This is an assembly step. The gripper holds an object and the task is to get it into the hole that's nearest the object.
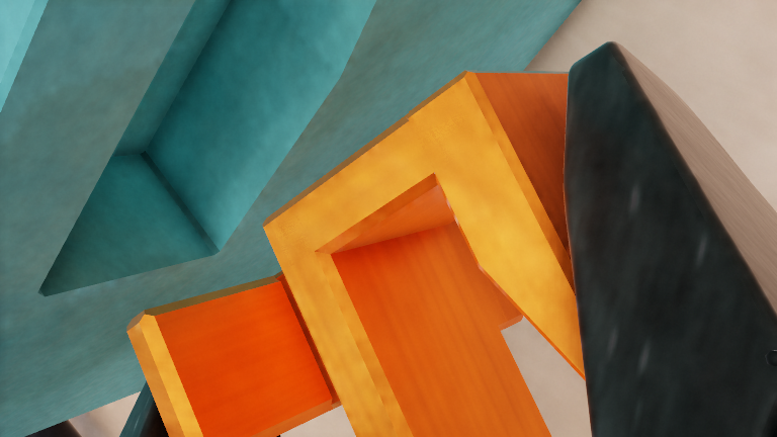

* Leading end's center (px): (345, 205)
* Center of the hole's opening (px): (234, 116)
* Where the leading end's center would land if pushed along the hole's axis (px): (252, 91)
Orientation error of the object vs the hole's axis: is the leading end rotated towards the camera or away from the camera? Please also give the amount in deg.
Towards, 8°
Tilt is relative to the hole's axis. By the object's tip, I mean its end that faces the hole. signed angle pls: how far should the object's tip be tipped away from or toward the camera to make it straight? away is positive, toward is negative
+8°
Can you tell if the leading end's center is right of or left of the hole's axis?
Right
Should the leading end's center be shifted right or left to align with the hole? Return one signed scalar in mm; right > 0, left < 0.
-3.2
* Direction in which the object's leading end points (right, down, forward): [-0.42, -0.89, 0.17]
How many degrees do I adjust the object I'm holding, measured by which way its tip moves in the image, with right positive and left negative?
-14°
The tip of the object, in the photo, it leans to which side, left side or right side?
right
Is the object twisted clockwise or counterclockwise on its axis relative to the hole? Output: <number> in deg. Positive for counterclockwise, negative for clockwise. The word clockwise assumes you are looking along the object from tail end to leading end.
2
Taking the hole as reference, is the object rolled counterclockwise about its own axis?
Yes
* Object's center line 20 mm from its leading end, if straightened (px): (472, 359)
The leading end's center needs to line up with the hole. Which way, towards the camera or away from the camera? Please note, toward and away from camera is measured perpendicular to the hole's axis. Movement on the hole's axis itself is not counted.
Away
